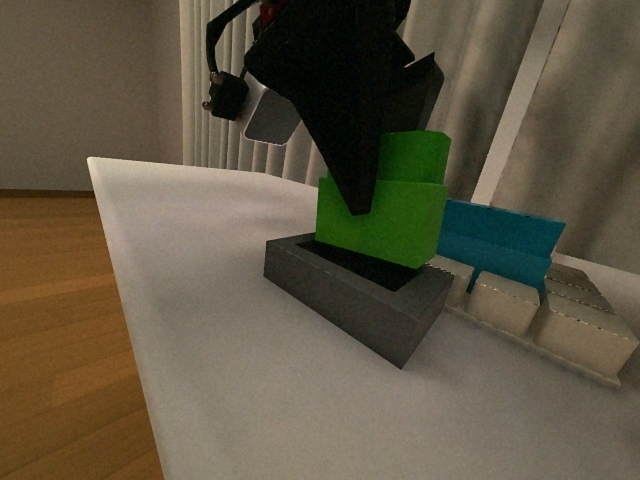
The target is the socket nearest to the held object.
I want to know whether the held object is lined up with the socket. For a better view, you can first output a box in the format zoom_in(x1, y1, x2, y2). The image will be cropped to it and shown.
zoom_in(270, 70, 550, 350)
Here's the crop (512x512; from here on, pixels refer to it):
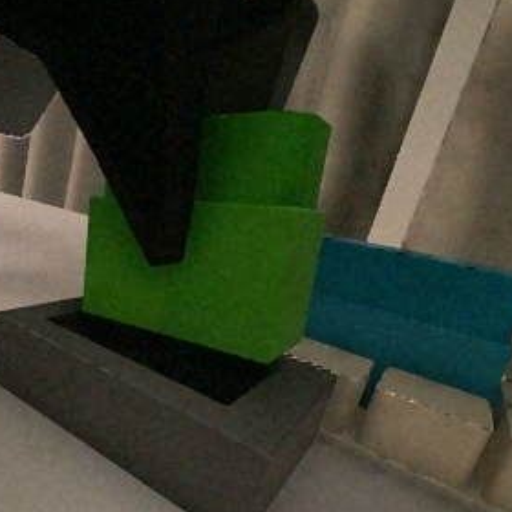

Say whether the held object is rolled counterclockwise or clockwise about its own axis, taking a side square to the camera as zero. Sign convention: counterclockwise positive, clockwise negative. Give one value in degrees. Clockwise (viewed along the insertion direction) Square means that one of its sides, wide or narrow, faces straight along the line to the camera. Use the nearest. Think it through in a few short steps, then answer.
Across its leading end, its midline runs from (108, 305) to (286, 352)
Square to the camera, that would run from (89, 313) to (289, 339)
So it's rolled about 27° clockwise
Final answer: -27

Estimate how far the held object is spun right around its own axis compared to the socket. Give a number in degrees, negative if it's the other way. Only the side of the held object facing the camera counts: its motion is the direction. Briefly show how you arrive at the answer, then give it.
Across its leading end, its midline runs from (108, 305) to (286, 352)
Matched to the socket, that would run from (108, 305) to (287, 351)
So it's rolled about 1° left
Final answer: -1

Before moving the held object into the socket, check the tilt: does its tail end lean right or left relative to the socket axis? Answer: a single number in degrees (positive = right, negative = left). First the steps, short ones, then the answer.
Leading end at (184, 325)
50 mm back along its center line: (206, 157)
If it were straight, that would be at (224, 158)
The difference has a component of 18.1 px left
At about 3.64 px/mm, that's 18.1 / 3.64 = 5.0 mm
Its tail end leans asin(5.0 / 50) = 6° that way, so its leading end points right
Final answer: -6

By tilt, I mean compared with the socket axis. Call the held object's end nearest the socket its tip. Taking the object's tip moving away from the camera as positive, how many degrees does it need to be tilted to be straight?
3°

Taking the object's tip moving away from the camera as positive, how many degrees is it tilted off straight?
-3°

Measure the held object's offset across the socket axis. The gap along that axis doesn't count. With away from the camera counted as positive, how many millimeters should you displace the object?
-2.7 mm

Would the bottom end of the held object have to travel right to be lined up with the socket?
No

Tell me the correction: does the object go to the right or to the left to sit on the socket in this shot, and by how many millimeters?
To the left, 8.3 millimeters
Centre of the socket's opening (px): (153, 344)
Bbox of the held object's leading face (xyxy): [80, 300, 302, 364]
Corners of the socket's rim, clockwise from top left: (44, 318), (106, 304), (273, 372), (228, 407)
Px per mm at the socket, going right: 3.2
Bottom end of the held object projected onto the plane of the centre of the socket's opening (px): (179, 347)
